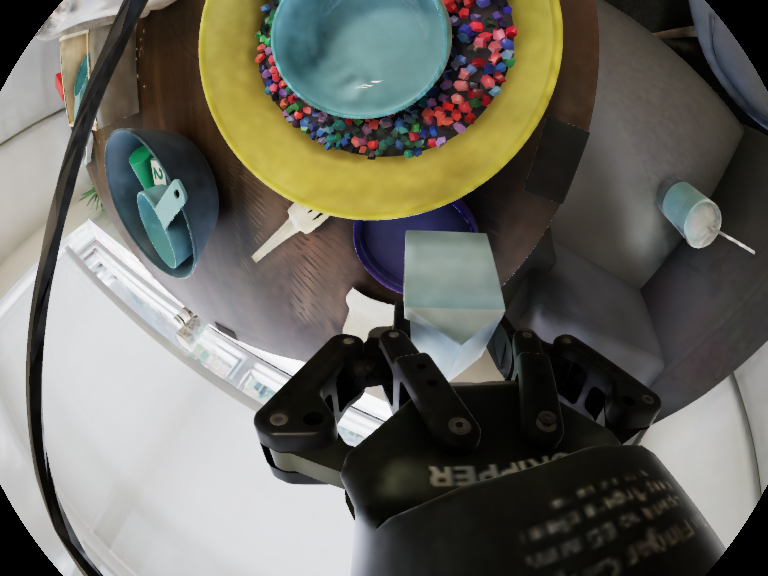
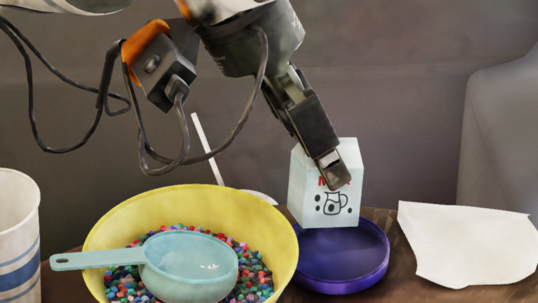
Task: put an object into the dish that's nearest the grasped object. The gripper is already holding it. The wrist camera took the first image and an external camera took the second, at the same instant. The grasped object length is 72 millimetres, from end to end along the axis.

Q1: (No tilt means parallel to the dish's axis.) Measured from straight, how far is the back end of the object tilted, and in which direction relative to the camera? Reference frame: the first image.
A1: 5.6°, away from the camera

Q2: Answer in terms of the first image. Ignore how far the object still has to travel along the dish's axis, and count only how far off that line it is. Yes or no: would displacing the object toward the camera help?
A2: No

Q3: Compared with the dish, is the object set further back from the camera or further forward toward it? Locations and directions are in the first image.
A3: Further forward

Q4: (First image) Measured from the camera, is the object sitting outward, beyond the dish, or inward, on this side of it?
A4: Inward

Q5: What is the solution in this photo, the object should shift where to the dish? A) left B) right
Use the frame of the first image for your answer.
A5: A

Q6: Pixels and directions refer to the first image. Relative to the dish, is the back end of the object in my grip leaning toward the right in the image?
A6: Yes

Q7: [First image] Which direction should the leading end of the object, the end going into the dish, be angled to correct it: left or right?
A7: right

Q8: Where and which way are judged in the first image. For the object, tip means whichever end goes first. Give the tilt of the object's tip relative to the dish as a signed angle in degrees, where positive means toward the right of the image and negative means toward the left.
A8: -17.8°
